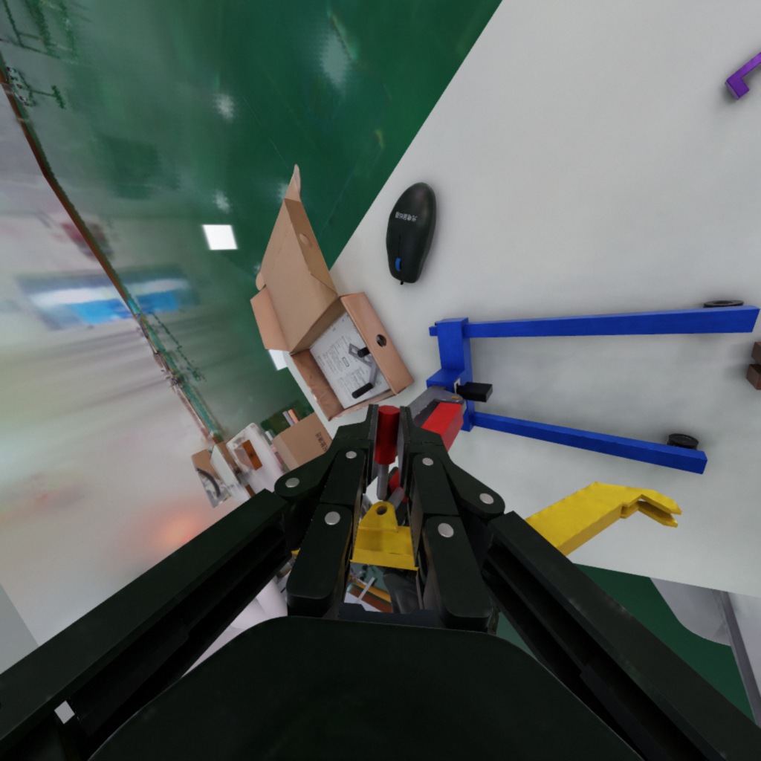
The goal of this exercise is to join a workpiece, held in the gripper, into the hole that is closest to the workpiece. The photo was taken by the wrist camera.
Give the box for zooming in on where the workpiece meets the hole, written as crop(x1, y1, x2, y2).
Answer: crop(320, 440, 420, 540)
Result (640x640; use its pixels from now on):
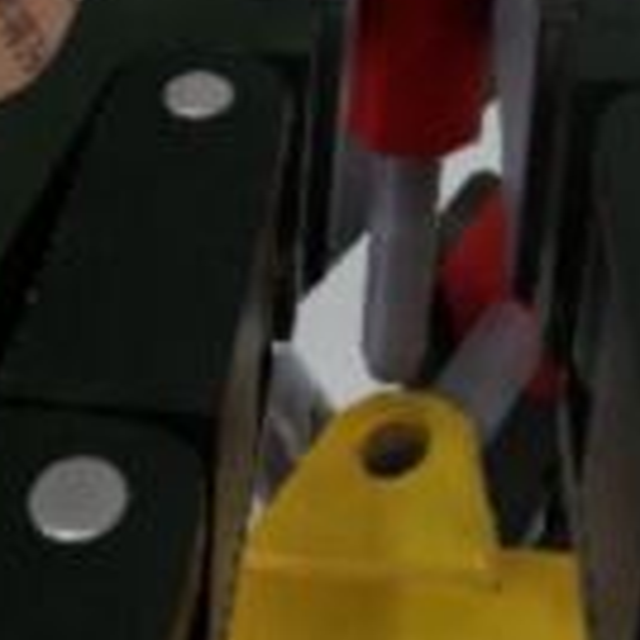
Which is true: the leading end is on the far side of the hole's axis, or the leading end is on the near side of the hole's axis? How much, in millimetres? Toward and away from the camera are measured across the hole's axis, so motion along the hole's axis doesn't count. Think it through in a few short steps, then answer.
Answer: Leading end at (391, 368), hole at (391, 445)
Gap along the axis ≈ 11.5 mm
Pushed straight in, it lands at (413, 460)
Its miss has a component of 20.7 px to the near side
Scale that way ≈ 8.61 px/mm
Offset = 20.7 / 8.61 = 2.4 mm
Answer: 2.4 mm to the near side
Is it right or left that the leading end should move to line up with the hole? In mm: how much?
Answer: 1.7 mm left
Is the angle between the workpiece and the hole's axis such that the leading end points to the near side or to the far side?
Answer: Near side
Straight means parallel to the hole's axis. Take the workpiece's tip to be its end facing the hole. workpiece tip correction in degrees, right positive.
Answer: 15
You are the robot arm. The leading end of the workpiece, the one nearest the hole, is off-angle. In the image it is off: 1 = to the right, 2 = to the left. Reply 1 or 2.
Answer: 2
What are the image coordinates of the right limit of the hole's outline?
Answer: (424, 435)
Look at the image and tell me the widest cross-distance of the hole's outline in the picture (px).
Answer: 68
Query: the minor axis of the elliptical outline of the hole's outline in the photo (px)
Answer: 54
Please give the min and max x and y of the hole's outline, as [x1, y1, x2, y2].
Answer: [358, 417, 425, 474]
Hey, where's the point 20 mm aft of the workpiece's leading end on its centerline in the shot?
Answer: (407, 180)
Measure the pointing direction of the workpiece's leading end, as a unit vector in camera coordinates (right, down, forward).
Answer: [-0.07, 0.96, 0.26]
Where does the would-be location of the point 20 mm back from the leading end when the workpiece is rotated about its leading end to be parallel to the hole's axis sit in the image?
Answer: (349, 196)
